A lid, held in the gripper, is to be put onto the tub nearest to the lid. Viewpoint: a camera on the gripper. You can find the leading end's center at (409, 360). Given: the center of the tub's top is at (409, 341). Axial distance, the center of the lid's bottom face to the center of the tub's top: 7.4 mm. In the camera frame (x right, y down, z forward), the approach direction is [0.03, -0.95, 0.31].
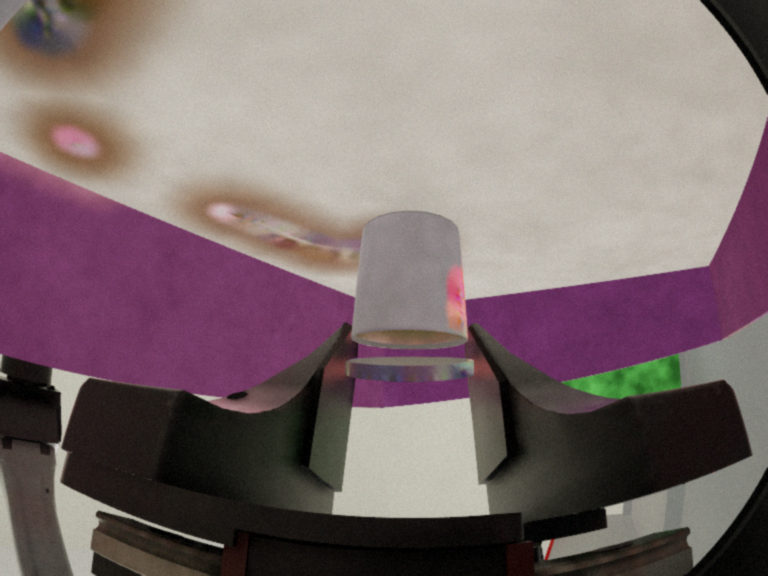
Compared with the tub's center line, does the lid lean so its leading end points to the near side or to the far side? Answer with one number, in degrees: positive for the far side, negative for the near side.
-10

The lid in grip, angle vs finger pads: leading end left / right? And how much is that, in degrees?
0 degrees

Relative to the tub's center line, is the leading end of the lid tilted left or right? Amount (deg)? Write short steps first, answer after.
Leading end at (409, 360)
10 mm back along its center line: (409, 387)
If it were straight, that would be at (408, 387)
The difference has a component of 0.5 px right
At about 2.71 px/mm, that's 0.5 / 2.71 = 0.2 mm
Its tail end leans asin(0.2 / 10) = 1° that way, so its leading end points left
=> Left, 1 degree

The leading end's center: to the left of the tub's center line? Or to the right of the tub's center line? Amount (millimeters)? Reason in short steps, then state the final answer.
Leading end at (409, 360), tub at (409, 341)
Gap along the axis ≈ 7.4 mm
Pushed straight on, it lands at (409, 341)
Its miss has a component of 0.4 px right
Scale that way ≈ 2.67 px/mm
Offset = 0.4 / 2.67 = 0.1 mm
=> Right, 0.1 mm
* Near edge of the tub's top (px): (409, 334)
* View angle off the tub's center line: 80 degrees
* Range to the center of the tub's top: 13.6 cm
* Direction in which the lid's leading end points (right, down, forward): [0.00, -0.99, 0.13]
